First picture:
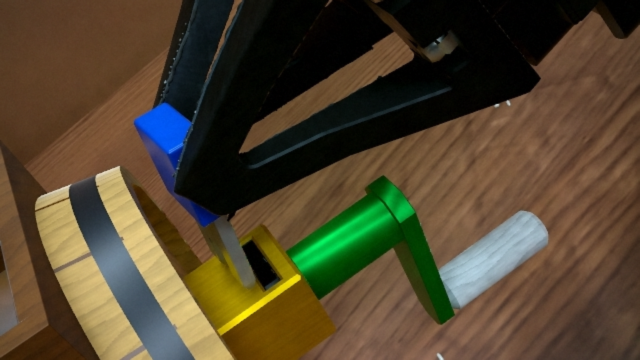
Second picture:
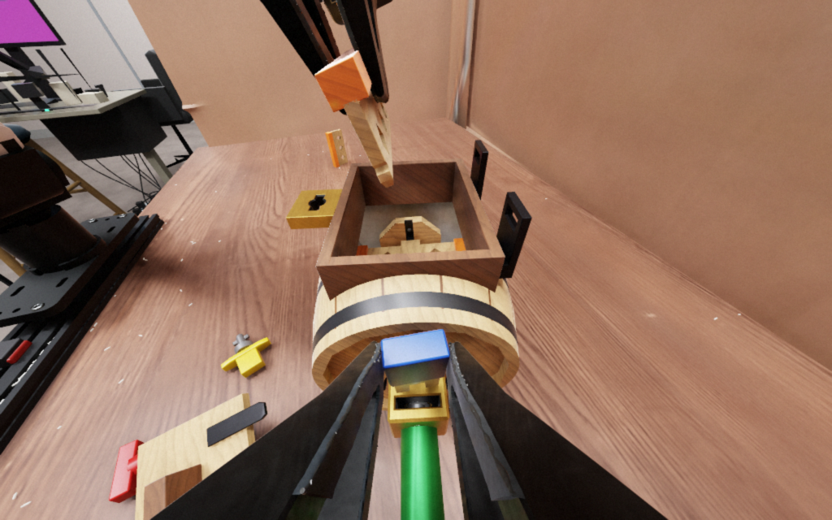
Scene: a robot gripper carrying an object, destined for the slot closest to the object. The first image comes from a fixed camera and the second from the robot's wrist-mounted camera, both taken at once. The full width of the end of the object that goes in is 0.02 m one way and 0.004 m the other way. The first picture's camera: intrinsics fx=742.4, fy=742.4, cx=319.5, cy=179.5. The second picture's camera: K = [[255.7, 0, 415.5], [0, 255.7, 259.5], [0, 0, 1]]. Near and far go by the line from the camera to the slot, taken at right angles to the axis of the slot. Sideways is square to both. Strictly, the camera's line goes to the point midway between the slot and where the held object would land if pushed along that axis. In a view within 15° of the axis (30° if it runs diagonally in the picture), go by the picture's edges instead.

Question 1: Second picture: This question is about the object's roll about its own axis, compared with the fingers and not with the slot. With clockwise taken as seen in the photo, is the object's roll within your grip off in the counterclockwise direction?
Yes

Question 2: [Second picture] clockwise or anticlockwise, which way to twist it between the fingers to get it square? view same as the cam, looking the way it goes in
clockwise

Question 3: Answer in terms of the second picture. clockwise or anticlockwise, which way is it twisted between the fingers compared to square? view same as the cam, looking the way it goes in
anticlockwise

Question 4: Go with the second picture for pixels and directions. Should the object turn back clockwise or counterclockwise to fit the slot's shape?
clockwise

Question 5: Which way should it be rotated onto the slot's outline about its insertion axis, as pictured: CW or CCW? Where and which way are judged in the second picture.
CW

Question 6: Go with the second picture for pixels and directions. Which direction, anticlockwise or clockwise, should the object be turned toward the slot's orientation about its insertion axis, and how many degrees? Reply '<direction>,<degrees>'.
clockwise,7

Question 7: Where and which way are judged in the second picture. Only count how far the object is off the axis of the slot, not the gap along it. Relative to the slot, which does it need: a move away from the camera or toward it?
toward

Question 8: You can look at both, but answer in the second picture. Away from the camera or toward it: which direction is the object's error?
Away from the camera.

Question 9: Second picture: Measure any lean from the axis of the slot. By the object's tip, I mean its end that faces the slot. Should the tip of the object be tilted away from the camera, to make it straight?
No
